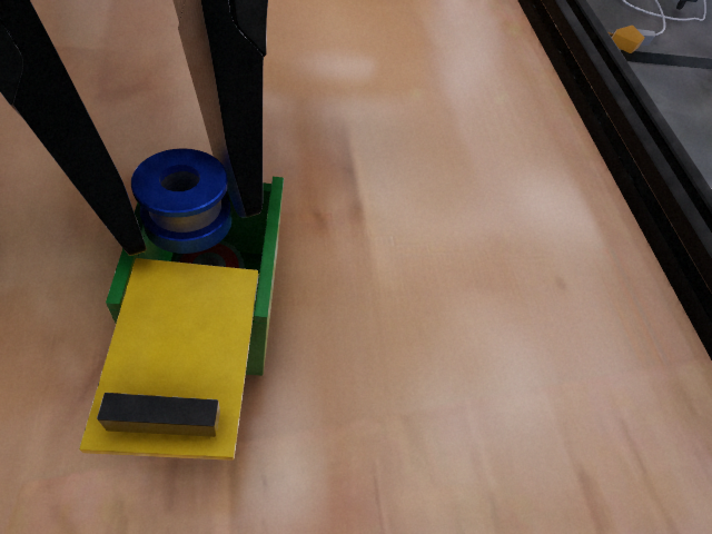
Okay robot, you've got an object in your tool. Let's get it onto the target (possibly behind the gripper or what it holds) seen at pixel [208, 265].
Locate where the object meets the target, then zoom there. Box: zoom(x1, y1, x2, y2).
zoom(80, 140, 290, 350)
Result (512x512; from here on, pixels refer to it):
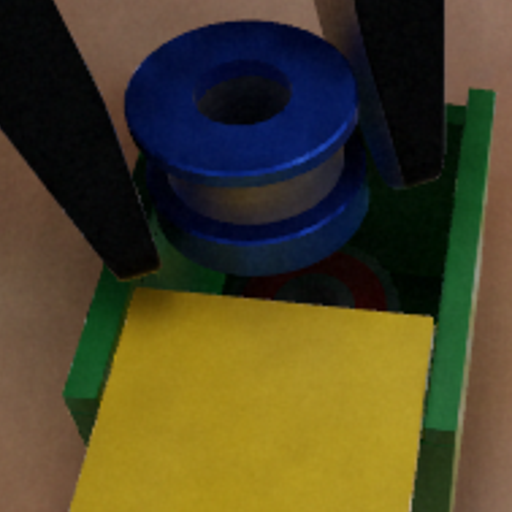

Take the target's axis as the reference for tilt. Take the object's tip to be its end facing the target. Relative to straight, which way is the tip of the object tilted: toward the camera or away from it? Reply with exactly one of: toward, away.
toward

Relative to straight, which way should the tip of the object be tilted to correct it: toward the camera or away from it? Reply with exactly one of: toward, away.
away

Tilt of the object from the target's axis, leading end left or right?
Right

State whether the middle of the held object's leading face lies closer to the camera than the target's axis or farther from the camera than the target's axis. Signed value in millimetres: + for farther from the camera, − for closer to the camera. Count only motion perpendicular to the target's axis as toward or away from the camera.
-0.6

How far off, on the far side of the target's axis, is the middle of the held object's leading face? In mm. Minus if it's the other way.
-0.6

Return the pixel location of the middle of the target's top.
(313,306)

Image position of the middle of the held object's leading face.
(264,198)

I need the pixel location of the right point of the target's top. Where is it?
(399,296)

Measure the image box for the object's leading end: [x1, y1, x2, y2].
[156, 125, 369, 278]

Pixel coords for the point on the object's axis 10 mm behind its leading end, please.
(249,124)

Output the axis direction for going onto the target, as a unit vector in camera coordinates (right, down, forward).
[-0.18, 0.54, 0.82]

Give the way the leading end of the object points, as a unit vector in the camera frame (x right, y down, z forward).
[-0.12, 0.60, 0.79]

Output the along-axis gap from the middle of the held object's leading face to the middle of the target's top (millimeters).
21.1 mm

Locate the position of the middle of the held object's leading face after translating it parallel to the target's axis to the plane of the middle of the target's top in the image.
(282,314)

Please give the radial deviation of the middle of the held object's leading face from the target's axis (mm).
3.5 mm
